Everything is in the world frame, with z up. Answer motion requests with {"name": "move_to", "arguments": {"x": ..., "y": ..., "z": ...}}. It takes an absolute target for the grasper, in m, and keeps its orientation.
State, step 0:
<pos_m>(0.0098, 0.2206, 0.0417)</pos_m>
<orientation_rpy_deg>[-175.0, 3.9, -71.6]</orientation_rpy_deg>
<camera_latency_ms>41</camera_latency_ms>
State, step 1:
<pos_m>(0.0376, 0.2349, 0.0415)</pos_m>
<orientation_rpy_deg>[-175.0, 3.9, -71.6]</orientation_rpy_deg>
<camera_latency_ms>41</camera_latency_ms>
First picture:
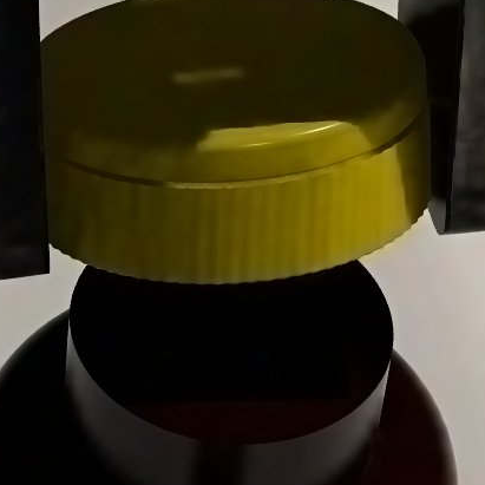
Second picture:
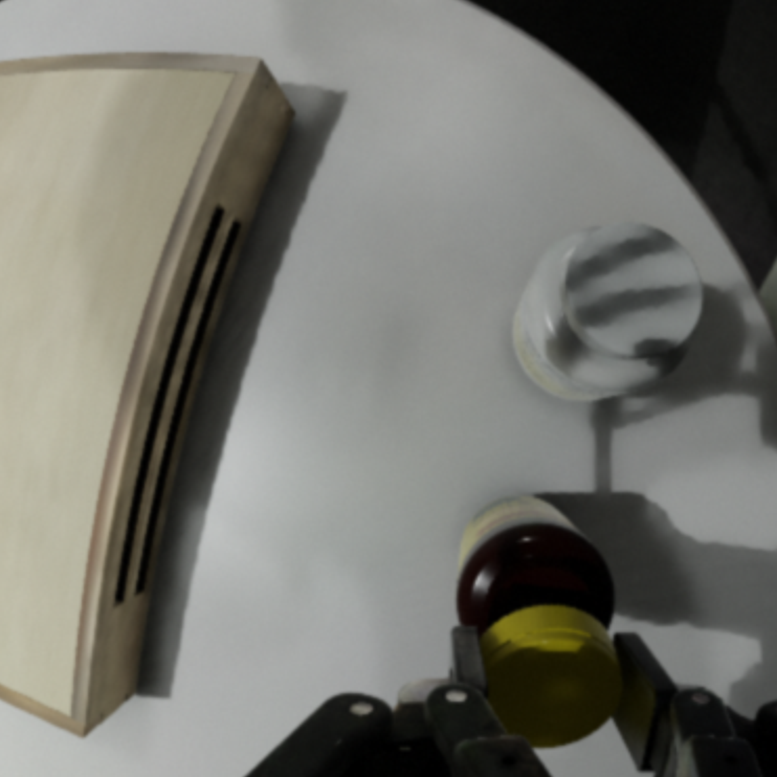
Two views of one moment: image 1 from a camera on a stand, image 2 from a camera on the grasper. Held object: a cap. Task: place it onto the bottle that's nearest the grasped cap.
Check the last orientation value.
[-175.0, 3.9, -71.6]

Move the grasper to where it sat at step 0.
{"name": "move_to", "arguments": {"x": 0.0098, "y": 0.2206, "z": 0.0417}}

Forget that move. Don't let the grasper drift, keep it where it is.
{"name": "move_to", "arguments": {"x": 0.0376, "y": 0.2349, "z": 0.0415}}
